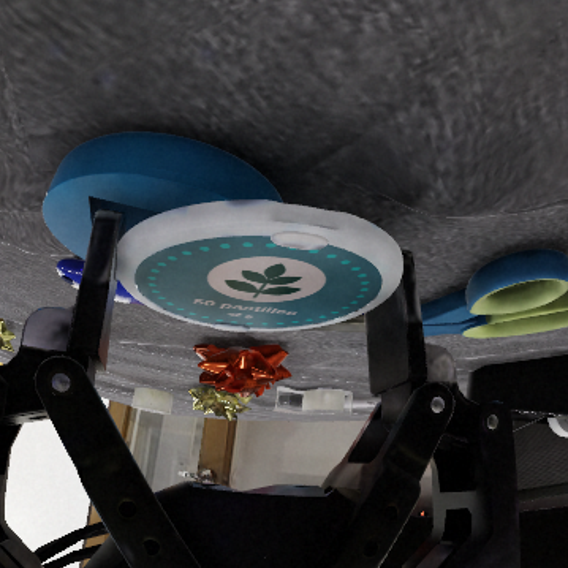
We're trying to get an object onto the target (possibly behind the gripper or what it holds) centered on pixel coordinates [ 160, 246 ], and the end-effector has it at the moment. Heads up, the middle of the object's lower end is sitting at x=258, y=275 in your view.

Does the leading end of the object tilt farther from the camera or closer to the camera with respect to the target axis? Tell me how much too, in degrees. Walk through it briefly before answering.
If it were straight, the object would be seen about 67° from end-on
It's seen about 67° from end-on
Its back end leans 67 - 67 = 0°
So: 0°

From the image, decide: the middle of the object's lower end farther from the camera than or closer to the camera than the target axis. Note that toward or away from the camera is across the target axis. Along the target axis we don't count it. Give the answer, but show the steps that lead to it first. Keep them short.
Leading end at x=258, y=275, target at x=160, y=246
Gap along the axis ≈ 10.8 mm
Pushed straight on, it lands at x=262, y=240
Its miss has a component of 23.0 px closer to the camera
Scale that way ≈ 1.46 px/mm
Offset = 23.0 / 1.46 = 15.8 mm
So: Closer

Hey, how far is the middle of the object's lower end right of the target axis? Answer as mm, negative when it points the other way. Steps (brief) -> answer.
Leading end at x=258, y=275, target at x=160, y=246
Gap along the axis ≈ 10.8 mm
Pushed straight on, it lands at x=262, y=240
Its miss has a component of 99.2 px right
Scale that way ≈ 3.37 px/mm
Offset = 99.2 / 3.37 = 29.4 mm
So: 29.4

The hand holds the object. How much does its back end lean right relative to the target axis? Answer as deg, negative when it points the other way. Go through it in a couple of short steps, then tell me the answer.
Leading end at x=258, y=275
10 mm back along its center line: x=257, y=309
If it were straight, that would be at x=254, y=309
The difference has a component of 2.8 px right
At about 3.76 px/mm, that's 2.8 / 3.76 = 0.7 mm
Its back end leans asin(0.7 / 10) = 4° that way, so its leading end points left
So: 4
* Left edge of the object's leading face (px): x=116, y=259
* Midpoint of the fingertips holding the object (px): x=259, y=224
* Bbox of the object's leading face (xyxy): [115, 198, 402, 318]
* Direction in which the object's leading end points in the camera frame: [0.04, -0.81, 0.59]
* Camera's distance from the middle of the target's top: 14.8 cm
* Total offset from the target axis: 33.4 mm
